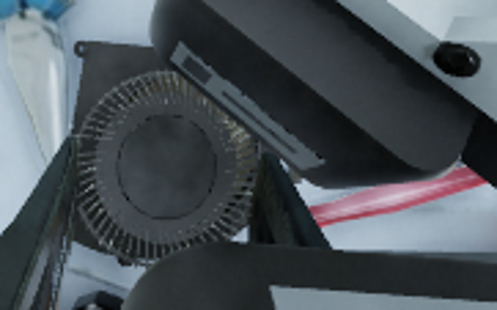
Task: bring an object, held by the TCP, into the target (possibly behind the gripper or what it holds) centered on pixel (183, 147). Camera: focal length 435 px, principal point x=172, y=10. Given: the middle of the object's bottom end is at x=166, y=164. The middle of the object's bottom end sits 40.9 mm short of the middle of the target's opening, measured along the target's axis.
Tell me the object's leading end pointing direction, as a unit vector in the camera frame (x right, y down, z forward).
[-0.07, 0.27, 0.96]

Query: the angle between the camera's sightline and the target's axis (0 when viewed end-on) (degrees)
11.8°

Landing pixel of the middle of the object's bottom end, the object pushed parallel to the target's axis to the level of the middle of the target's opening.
x=176, y=140

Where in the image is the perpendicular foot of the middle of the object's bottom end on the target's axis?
x=175, y=174

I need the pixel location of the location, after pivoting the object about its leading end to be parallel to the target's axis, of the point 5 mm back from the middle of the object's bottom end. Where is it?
x=164, y=168

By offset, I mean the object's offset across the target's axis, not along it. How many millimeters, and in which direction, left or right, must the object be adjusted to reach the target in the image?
3 mm, right

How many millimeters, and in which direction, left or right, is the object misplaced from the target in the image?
3 mm, left

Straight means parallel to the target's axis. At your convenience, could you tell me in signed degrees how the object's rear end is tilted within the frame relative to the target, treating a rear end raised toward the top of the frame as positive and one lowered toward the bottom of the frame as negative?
+9.3°

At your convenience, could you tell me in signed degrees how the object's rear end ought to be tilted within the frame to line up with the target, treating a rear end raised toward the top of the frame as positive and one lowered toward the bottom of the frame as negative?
-9.3°

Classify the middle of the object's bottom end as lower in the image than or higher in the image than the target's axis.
Higher

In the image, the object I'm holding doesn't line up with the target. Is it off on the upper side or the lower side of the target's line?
upper
